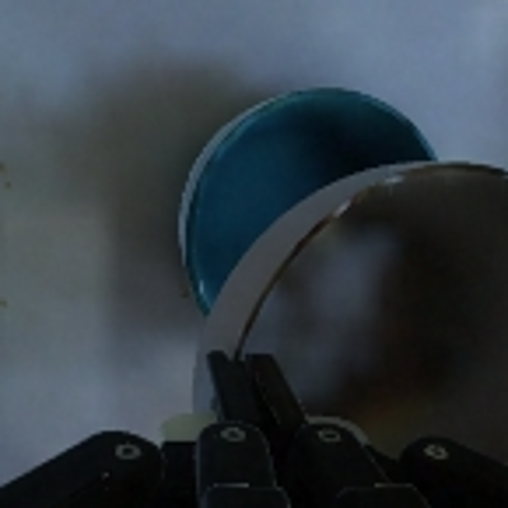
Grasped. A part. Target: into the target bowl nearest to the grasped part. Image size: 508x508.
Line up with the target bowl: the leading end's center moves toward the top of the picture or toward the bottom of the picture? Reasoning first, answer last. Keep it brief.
Leading end at (341, 330), target bowl at (328, 237)
Gap along the axis ≈ 64.5 mm
Pushed straight in, it lands at (273, 272)
Its miss has a component of 34.5 px toward the bottom of the picture
Scale that way ≈ 2.45 px/mm
Offset = 34.5 / 2.45 = 14.1 mm
Answer: Up
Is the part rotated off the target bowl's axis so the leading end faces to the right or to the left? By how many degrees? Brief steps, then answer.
Leading end at (341, 330)
50 mm back along its center line: (421, 386)
If it were straight, that would be at (419, 398)
The difference has a component of 0.5 px to the right
At about 3.23 px/mm, that's 0.5 / 3.23 = 0.2 mm
Its back end leans asin(0.2 / 50) = 0° that way
Answer: 0°
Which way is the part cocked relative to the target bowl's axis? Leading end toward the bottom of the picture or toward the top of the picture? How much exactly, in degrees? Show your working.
Leading end at (341, 330)
50 mm back along its center line: (421, 386)
If it were straight, that would be at (419, 398)
The difference has a component of 12.0 px toward the top of the picture
At about 3.56 px/mm, that's 12.0 / 3.56 = 3.4 mm
Its back end leans asin(3.4 / 50) = 4° that way, so its leading end points toward the bottom of the picture
Answer: Down, 4°
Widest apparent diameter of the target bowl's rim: 277 px
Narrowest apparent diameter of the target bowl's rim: 245 px
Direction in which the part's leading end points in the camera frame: [-0.12, -0.27, 0.96]
